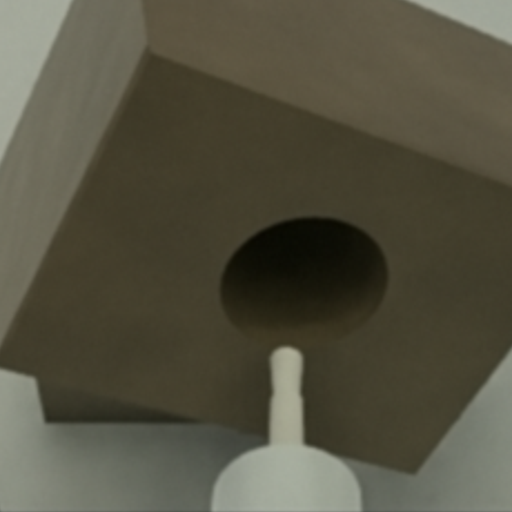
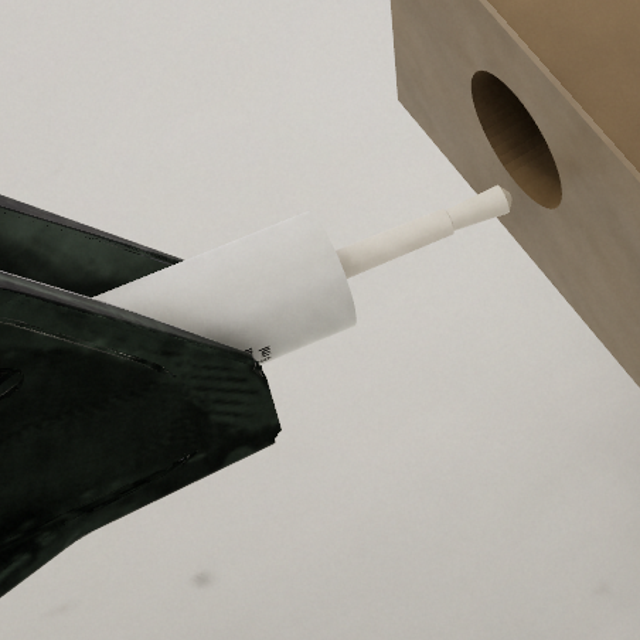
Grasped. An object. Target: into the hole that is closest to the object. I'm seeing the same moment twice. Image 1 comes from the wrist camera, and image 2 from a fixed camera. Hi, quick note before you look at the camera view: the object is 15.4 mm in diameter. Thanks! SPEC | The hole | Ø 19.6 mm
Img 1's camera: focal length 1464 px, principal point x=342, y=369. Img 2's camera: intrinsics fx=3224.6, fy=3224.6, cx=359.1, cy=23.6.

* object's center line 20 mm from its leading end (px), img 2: x=365, y=254
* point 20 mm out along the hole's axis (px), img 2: x=382, y=218
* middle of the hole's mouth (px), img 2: x=515, y=140
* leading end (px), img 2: x=510, y=196
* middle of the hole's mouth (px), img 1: x=304, y=285

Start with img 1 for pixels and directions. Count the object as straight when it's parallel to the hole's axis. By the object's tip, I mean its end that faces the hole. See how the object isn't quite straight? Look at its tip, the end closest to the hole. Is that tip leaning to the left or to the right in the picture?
Right

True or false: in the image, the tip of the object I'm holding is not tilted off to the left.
True

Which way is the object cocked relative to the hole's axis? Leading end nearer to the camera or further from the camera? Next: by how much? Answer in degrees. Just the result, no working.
further, 5.9°

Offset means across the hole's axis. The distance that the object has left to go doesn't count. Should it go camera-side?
Yes.

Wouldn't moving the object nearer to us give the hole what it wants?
Yes
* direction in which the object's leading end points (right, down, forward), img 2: [0.91, -0.35, 0.22]
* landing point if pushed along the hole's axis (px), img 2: x=524, y=187
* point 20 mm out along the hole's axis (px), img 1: x=332, y=405
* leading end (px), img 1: x=286, y=354
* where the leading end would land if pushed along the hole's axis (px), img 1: x=283, y=342
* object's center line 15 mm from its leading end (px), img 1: x=286, y=438

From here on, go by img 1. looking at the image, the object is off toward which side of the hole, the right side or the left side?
the left side

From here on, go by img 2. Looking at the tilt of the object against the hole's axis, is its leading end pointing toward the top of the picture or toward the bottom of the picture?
down

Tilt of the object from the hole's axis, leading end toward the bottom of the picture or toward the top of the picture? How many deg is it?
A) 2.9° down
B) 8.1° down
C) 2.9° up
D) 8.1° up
B
